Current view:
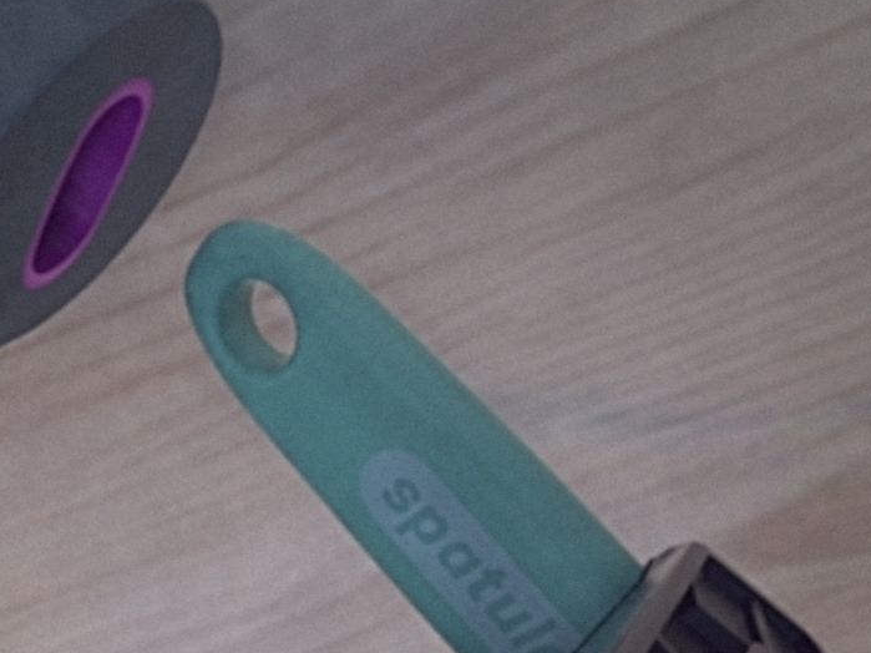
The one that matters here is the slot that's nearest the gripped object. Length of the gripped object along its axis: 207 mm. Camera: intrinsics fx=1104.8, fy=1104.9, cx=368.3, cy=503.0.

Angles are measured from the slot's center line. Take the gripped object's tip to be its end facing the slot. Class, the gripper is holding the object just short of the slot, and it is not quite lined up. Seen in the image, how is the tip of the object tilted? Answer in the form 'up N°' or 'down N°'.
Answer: up 7°
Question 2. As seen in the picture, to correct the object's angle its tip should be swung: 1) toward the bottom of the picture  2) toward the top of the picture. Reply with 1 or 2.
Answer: 1
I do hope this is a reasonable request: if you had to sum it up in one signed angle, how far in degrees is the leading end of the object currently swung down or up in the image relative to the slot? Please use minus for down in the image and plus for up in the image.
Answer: +7°
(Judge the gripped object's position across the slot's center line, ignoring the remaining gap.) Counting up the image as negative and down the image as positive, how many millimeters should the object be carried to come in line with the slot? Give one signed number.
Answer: +3 mm
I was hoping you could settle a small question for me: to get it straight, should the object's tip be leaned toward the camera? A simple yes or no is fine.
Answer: Yes
